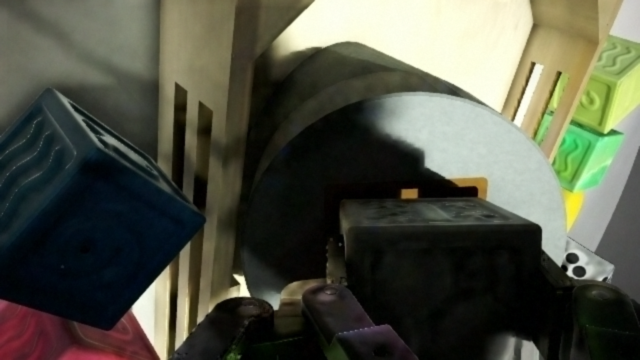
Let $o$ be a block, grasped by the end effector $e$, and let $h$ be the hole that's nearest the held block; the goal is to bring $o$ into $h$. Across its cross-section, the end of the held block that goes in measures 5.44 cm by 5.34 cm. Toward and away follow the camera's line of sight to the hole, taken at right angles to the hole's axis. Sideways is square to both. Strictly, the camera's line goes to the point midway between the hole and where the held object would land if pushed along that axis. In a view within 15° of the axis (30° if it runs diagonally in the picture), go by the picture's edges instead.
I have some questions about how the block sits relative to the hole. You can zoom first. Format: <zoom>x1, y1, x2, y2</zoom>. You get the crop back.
<zoom>270, 80, 550, 360</zoom>
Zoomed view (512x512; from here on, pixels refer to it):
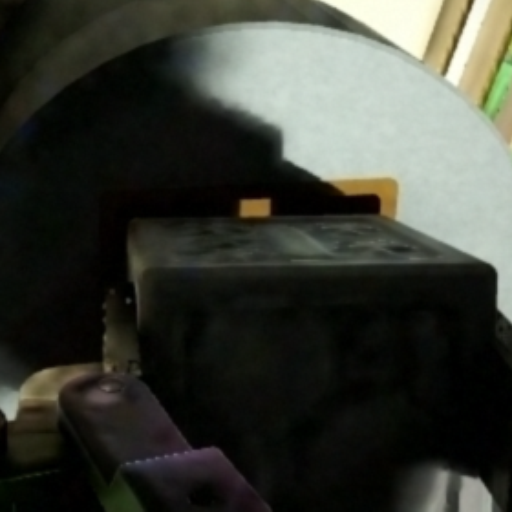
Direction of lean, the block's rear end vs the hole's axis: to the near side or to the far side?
Near side
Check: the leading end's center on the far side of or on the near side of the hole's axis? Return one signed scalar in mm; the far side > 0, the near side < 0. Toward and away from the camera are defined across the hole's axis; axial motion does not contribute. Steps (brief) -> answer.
Leading end at (256, 345), hole at (245, 319)
Gap along the axis ≈ 11.8 mm
Pushed straight in, it lands at (246, 316)
Its miss has a component of 2.0 px to the near side
Scale that way ≈ 3.97 px/mm
Offset = 2.0 / 3.97 = 0.5 mm
Answer: -0.5
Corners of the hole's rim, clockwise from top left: (114, 205), (381, 193), (363, 421), (122, 433)
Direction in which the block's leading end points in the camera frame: [0.01, -0.11, 0.99]
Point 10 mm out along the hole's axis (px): (254, 343)
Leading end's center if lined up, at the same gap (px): (255, 347)
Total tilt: 15°
